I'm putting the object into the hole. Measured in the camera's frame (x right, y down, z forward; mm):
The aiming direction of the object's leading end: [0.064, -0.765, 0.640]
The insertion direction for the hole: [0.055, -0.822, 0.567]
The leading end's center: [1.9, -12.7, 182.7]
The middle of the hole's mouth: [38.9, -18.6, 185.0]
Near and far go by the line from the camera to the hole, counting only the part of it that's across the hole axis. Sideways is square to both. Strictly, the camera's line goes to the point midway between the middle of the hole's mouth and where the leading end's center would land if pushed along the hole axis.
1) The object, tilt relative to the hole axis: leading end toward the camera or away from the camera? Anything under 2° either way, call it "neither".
away

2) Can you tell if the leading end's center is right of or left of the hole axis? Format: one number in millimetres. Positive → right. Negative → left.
-36

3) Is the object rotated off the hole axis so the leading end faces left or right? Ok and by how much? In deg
0°
